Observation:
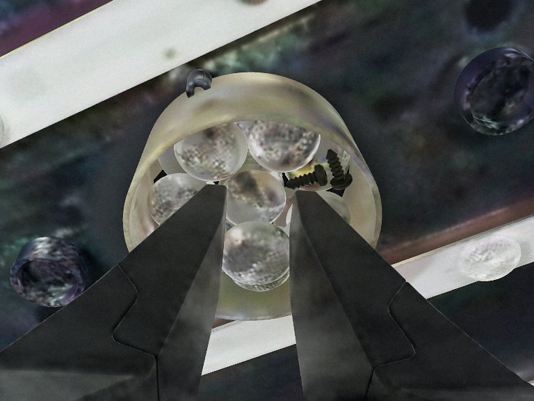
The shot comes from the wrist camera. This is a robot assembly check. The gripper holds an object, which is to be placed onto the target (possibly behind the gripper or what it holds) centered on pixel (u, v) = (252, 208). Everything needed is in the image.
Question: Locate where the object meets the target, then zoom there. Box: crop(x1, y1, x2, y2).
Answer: crop(150, 180, 300, 330)
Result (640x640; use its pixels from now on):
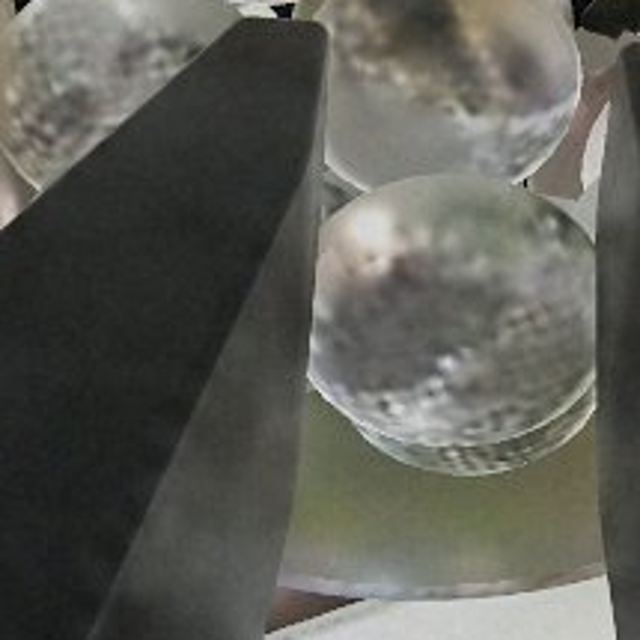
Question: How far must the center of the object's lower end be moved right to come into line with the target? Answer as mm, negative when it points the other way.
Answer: 0
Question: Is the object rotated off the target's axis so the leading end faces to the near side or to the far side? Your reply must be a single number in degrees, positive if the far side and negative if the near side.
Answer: 0.8
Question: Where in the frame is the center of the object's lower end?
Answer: [452, 301]
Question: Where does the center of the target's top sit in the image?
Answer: [438, 120]
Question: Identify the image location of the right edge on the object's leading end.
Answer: [617, 295]
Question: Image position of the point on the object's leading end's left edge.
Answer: [287, 306]
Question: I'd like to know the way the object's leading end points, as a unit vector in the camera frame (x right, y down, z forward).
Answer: [-0.01, -0.56, 0.83]
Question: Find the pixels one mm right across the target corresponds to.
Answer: 18.9
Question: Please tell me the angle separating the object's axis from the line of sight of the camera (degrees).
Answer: 39.7°
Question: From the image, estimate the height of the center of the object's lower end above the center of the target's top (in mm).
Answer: 14 mm
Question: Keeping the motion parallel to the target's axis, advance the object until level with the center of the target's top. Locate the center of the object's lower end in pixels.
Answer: [440, 128]
